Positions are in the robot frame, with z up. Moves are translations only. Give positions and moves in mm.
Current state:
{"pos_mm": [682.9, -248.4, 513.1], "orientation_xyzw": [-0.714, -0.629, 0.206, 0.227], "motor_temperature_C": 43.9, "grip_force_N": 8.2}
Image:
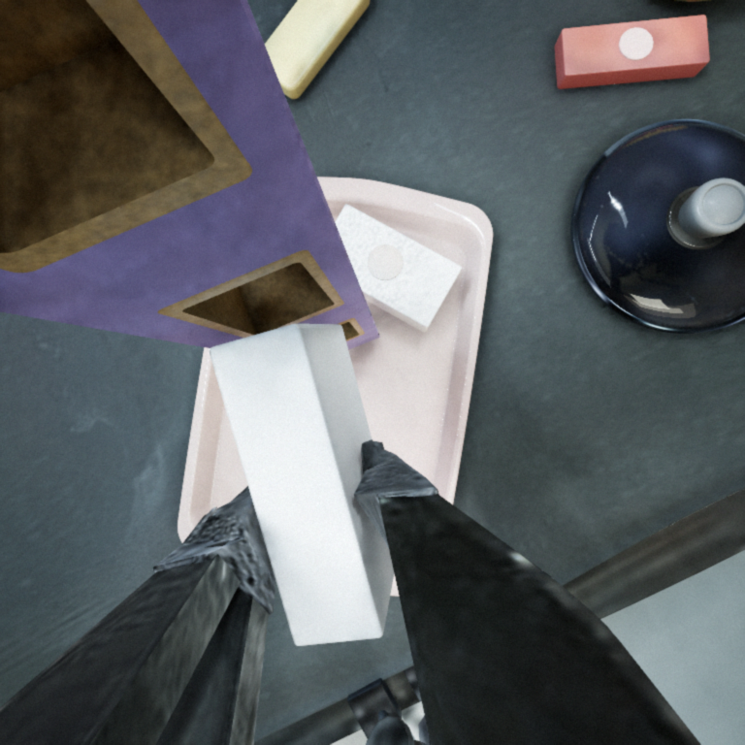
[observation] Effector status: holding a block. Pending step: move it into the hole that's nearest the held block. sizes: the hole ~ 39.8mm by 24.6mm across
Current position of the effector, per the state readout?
[682.9, -248.4, 513.1]

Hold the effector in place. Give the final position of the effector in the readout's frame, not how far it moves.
[682.9, -248.4, 513.1]
